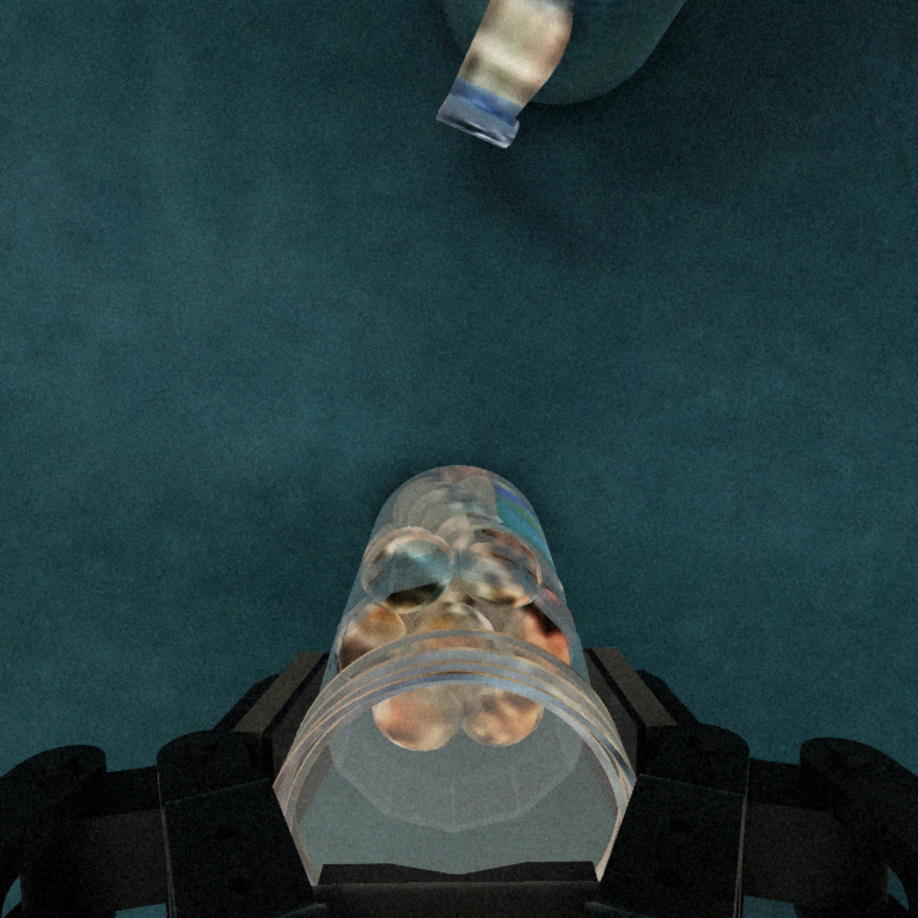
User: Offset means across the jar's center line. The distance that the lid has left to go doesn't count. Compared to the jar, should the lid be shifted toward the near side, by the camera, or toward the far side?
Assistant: Toward the near side, 8.9 mm.
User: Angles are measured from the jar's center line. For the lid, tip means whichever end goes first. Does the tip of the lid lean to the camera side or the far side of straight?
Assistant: It leans to the far side, by 2°.
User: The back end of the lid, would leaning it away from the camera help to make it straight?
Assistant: Yes
